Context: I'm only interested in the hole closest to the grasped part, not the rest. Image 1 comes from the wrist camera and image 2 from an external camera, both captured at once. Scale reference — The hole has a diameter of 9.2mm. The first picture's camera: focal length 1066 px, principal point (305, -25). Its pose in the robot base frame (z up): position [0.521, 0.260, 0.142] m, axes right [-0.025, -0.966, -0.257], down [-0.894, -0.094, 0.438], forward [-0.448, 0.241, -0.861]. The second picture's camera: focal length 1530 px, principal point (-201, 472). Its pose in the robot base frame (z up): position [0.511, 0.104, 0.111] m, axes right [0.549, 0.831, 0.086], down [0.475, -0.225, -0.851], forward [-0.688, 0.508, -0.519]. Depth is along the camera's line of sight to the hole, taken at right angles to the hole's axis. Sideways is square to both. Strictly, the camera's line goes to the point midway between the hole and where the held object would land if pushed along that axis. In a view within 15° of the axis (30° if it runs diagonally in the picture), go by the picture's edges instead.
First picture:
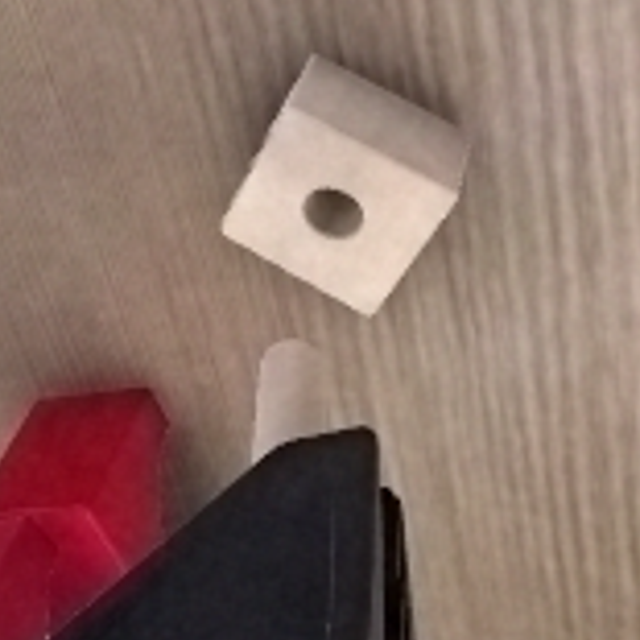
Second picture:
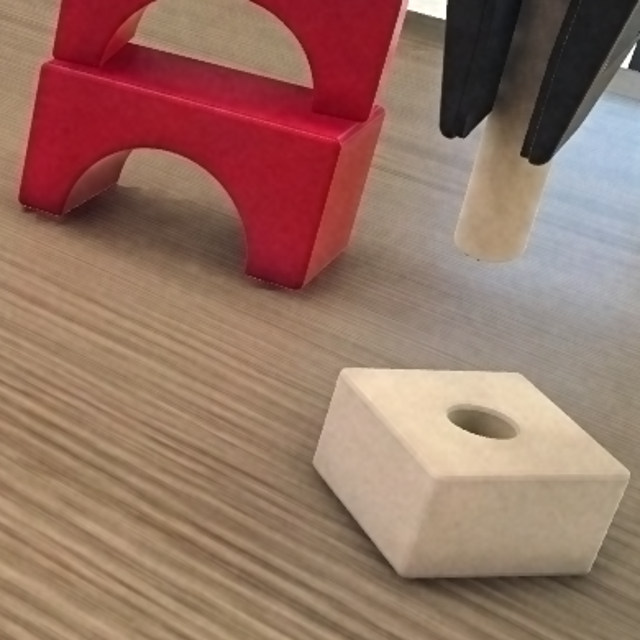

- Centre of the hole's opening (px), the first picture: (332, 215)
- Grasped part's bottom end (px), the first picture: (293, 364)
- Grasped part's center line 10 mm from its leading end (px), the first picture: (290, 418)
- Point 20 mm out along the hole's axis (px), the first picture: (297, 306)
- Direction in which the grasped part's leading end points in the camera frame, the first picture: [0.02, -0.36, 0.93]
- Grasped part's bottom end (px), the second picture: (488, 244)
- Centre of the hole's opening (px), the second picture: (483, 419)
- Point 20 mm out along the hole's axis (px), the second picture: (531, 288)
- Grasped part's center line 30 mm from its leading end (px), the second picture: (549, 39)
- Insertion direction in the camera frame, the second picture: [-0.09, 0.85, 0.52]
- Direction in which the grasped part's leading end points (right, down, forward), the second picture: [0.06, 0.72, 0.69]
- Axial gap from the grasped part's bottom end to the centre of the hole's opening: 23 mm
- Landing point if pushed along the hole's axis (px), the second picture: (437, 394)
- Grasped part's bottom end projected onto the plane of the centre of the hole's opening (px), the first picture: (332, 254)

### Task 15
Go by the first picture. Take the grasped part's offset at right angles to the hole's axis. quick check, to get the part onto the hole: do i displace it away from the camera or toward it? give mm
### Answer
toward the camera, 8 mm

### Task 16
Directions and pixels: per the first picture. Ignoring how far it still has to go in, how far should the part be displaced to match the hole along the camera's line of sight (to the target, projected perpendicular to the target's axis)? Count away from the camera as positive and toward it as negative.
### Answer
-8 mm

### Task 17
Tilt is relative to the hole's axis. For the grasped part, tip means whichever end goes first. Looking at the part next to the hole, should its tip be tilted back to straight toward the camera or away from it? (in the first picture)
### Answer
Its tip should be tilted back toward the camera.

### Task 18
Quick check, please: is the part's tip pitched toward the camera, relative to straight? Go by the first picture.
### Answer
No

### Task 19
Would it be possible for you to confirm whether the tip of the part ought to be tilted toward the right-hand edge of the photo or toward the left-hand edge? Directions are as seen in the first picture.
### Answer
It ought to be tilted toward the right-hand edge.

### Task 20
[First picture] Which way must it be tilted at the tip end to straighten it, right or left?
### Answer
right
